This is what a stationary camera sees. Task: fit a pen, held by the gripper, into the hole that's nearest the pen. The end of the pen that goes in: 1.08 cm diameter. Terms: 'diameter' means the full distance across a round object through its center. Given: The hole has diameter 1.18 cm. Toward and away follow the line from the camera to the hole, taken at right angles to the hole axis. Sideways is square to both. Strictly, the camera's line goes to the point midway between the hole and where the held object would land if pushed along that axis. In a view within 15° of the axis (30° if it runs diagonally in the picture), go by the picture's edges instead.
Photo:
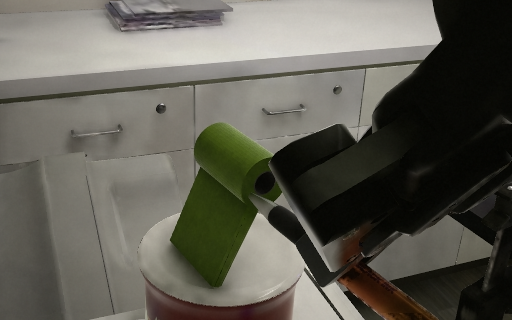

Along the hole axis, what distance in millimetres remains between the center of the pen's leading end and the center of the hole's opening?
1.7 mm
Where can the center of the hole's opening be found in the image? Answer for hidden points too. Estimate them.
(265, 183)
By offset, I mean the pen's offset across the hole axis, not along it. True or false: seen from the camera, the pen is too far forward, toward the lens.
True
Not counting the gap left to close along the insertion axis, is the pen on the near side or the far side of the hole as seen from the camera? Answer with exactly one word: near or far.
near
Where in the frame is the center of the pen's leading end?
(251, 195)
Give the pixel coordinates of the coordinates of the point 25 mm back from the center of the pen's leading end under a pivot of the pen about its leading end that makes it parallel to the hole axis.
(281, 219)
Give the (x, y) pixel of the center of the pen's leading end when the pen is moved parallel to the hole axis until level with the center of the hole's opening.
(249, 193)
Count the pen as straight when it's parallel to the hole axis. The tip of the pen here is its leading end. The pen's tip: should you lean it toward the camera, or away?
away
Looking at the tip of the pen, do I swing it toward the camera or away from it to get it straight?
Away
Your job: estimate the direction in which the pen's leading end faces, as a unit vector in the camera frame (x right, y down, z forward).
[-0.60, -0.42, 0.69]
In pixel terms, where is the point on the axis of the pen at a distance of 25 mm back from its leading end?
(284, 220)
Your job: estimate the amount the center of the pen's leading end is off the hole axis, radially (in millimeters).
9.7
